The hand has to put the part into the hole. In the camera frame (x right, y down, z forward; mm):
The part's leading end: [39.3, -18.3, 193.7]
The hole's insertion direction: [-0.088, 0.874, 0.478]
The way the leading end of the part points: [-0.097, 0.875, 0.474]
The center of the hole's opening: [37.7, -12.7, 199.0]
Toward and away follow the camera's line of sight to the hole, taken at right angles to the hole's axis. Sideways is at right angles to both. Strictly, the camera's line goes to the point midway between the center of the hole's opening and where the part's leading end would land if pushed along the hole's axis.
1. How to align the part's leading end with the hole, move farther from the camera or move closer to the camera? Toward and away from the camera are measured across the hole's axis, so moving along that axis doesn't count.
Farther
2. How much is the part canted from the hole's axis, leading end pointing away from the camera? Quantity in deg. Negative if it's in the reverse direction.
-0.4
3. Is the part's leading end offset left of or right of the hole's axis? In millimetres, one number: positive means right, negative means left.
+1.4
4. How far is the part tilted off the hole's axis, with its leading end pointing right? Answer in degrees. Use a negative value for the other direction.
-0.5
